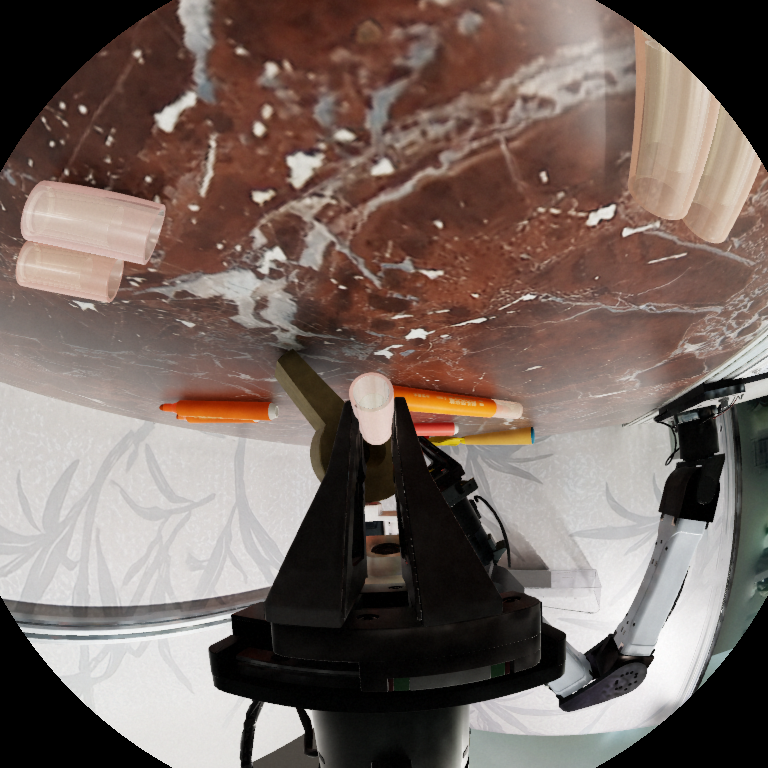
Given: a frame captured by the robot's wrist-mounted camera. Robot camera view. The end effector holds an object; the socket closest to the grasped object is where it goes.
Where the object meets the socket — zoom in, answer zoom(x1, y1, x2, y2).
zoom(330, 350, 470, 490)
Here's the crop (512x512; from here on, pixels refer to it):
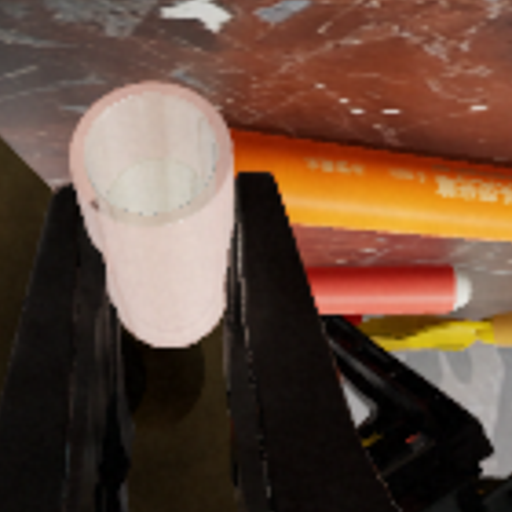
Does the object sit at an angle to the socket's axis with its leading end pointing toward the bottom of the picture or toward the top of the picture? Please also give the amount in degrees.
18° down
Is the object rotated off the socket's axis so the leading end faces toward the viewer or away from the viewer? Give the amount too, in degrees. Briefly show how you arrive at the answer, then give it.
Leading end at (170, 289)
30 mm back along its center line: (154, 180)
If it were straight, that would be at (290, 247)
The difference has a component of 99.0 px toward the viewer
At about 9.76 px/mm, that's 99.0 / 9.76 = 10.1 mm
Its back end leans asin(10.1 / 30) = 20° that way, so its leading end points away from the viewer
So: 20° away
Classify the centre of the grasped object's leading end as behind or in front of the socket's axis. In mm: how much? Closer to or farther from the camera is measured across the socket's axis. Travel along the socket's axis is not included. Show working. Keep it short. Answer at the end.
Leading end at (170, 289), socket at (148, 370)
Gap along the axis ≈ 9.3 mm
Pushed straight in, it lands at (142, 298)
Its miss has a component of 11.7 px away from the viewer
Scale that way ≈ 7.54 px/mm
Offset = 11.7 / 7.54 = 1.6 mm
So: 1.6 mm behind
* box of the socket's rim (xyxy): [90, 309, 205, 431]
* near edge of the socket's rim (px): (90, 384)
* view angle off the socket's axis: 21°
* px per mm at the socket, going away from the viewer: 7.6
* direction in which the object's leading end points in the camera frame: [0.03, 0.47, 0.88]
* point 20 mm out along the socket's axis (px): (214, 359)
